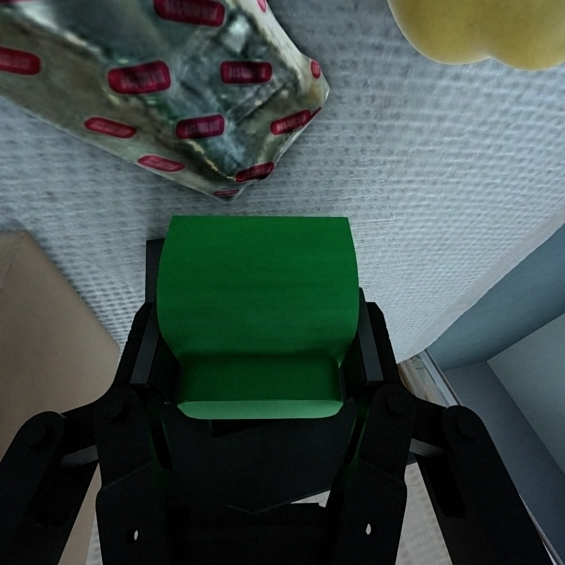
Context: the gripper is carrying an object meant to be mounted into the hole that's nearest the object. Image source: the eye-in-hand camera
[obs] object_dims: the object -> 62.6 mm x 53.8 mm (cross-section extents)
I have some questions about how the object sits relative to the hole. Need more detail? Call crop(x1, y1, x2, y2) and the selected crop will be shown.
crop(120, 200, 450, 530)
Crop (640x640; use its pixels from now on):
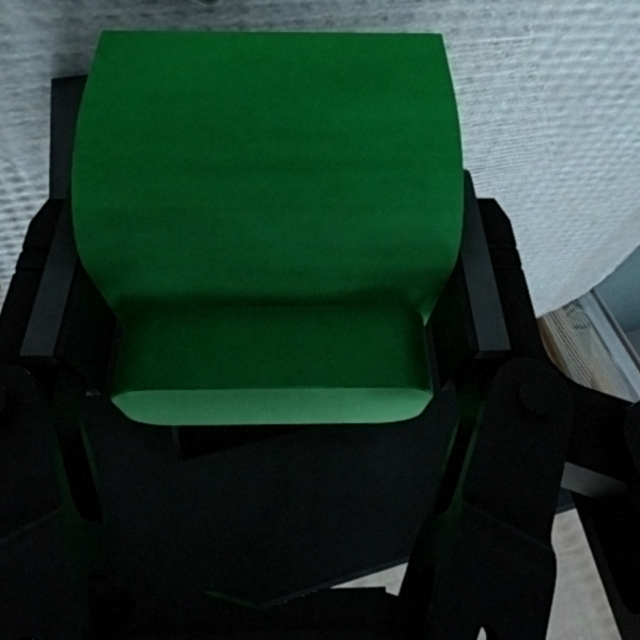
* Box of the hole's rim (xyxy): [152, 222, 419, 463]
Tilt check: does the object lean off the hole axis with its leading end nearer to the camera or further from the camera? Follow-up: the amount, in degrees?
1 deg further
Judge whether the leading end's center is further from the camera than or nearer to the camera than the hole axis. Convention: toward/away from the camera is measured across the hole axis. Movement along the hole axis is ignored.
Nearer
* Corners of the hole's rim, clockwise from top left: (152, 261), (358, 222), (419, 398), (172, 463)
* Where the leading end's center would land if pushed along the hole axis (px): (277, 337)
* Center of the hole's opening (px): (278, 325)
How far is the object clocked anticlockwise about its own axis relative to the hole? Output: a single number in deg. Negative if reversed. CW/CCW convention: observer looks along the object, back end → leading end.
-13
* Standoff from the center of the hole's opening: 21 mm
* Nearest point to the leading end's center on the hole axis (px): (279, 293)
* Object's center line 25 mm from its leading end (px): (275, 259)
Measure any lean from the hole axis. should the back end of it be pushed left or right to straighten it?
right
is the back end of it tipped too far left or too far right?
left
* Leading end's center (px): (278, 305)
